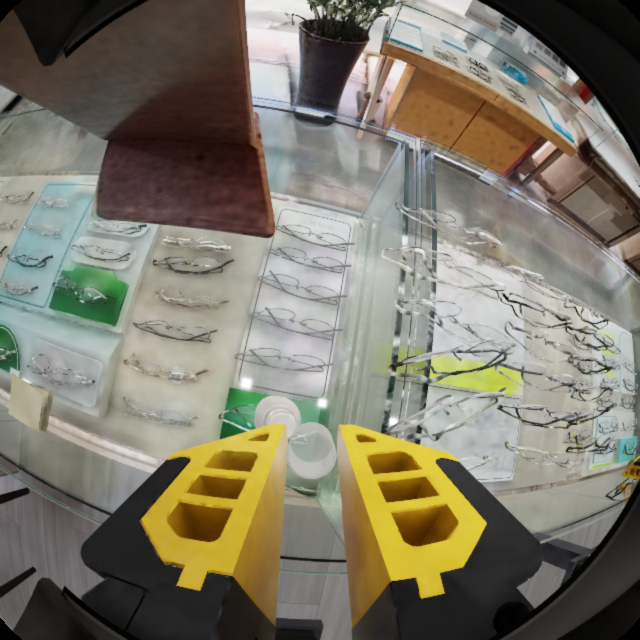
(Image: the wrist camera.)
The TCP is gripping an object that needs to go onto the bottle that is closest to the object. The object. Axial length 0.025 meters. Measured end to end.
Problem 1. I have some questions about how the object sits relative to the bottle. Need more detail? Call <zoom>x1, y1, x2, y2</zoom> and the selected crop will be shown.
<zoom>240, 390, 350, 500</zoom>
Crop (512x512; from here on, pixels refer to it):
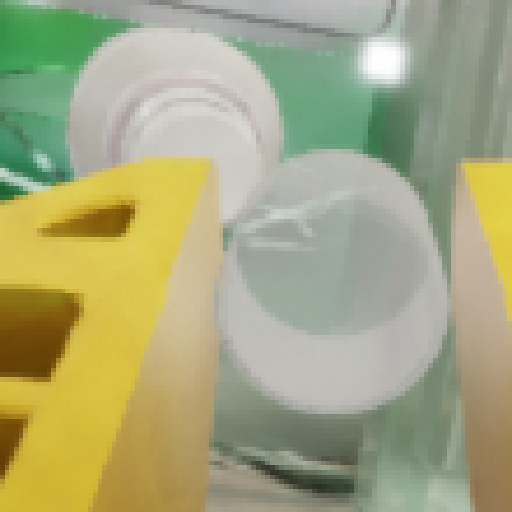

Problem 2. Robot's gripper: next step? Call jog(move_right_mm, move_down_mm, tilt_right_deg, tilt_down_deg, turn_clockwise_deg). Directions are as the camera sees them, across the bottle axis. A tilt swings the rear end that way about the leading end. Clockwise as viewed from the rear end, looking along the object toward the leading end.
jog(-9.6, -3.7, 9, -2, 0)

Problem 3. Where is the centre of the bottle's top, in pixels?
[200, 170]

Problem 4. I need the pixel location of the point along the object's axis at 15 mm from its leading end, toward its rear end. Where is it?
[332, 280]

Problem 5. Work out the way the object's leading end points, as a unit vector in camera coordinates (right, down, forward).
[-0.02, 0.22, 0.97]

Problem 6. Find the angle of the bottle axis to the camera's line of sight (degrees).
7 degrees

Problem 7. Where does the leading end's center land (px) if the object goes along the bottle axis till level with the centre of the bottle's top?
[294, 207]

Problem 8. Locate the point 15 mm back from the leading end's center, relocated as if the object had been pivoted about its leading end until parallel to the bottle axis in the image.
[365, 273]

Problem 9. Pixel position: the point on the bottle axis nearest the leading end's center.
[218, 201]
